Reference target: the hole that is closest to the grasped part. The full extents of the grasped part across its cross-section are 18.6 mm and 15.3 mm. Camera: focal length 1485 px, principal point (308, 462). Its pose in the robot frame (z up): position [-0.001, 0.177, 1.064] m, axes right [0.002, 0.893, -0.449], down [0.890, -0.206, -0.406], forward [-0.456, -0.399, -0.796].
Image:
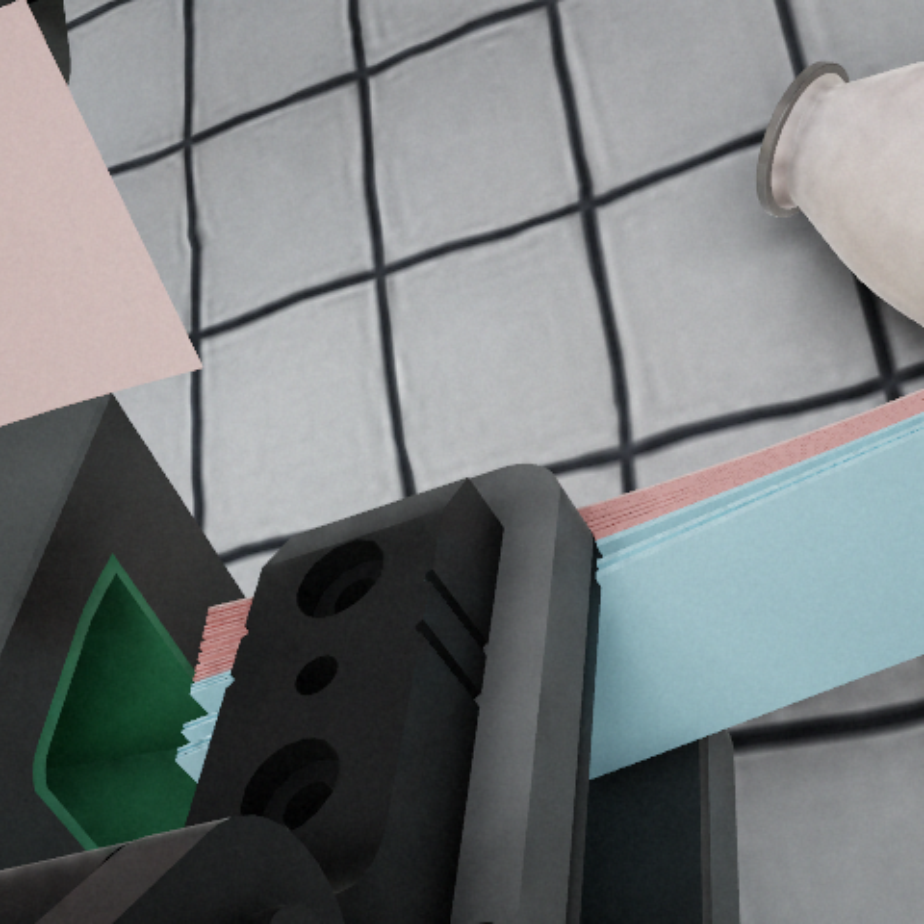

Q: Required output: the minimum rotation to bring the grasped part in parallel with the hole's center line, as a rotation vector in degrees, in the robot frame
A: [-5, 0, -7]
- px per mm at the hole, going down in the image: 12.2
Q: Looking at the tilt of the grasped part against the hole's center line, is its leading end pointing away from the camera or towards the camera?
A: away
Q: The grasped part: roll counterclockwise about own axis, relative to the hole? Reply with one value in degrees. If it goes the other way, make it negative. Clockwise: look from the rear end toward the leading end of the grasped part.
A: 0
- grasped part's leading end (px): (248, 745)
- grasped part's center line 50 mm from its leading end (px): (847, 546)
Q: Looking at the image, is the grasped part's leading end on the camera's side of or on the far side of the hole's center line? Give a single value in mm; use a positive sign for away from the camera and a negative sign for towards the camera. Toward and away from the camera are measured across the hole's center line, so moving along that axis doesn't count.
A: 2.7
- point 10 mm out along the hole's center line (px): (255, 741)
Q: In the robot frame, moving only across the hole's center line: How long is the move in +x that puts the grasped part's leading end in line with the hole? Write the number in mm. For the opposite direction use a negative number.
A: 0.6
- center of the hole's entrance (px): (149, 758)
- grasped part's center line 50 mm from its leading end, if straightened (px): (881, 646)
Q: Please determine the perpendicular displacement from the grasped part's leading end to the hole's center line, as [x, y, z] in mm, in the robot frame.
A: [0.6, 0.0, 2.6]
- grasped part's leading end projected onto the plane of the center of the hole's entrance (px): (166, 758)
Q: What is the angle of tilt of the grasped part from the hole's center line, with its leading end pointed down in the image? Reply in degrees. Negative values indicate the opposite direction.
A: 8
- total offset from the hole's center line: 2.7 mm
